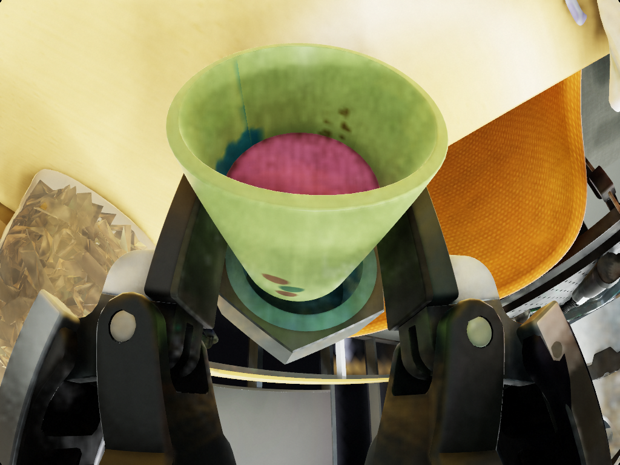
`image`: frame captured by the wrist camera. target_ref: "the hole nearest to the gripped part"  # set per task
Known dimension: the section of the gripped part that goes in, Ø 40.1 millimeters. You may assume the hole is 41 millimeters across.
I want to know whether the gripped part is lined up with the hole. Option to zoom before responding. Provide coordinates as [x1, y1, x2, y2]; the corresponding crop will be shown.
[150, 0, 500, 350]
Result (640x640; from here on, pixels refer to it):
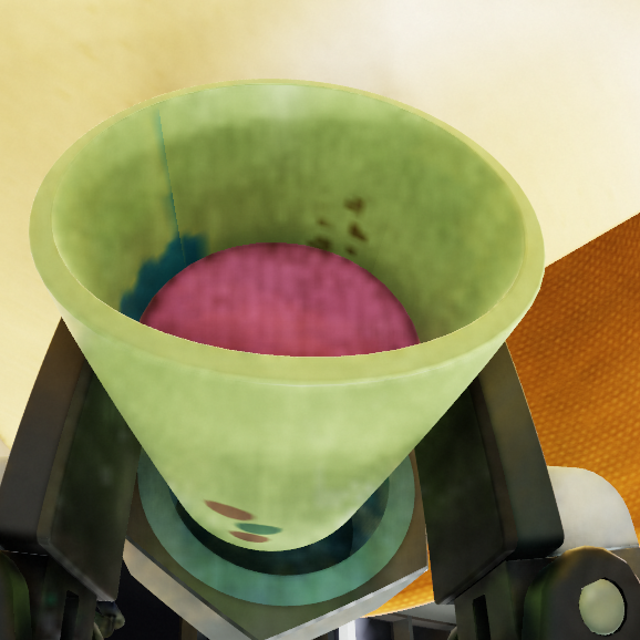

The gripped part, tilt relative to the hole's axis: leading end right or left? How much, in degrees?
Right, 3.7 degrees

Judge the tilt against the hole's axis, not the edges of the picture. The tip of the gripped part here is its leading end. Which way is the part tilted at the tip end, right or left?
Right

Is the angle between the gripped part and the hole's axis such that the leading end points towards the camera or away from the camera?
Away

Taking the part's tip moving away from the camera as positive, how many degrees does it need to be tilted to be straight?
-7.3°

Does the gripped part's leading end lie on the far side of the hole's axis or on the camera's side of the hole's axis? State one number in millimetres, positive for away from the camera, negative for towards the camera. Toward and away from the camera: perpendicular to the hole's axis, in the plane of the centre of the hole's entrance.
1

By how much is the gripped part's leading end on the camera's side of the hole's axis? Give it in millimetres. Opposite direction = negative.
-1

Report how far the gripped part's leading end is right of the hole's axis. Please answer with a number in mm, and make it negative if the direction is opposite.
-2

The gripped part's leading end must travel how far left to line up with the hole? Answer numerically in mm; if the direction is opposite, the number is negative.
-2

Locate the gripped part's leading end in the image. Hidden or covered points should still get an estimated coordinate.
[270, 452]

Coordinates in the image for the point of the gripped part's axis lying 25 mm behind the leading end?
[276, 370]

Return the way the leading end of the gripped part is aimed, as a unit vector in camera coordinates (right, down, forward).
[-0.07, 0.48, 0.87]

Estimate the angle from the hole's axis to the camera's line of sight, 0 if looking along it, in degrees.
31.2 degrees

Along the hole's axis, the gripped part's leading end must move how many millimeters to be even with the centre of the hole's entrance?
3 mm

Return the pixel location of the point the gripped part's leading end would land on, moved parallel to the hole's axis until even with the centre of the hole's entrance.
[268, 460]

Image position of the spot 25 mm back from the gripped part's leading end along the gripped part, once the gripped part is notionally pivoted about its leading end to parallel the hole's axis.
[293, 356]
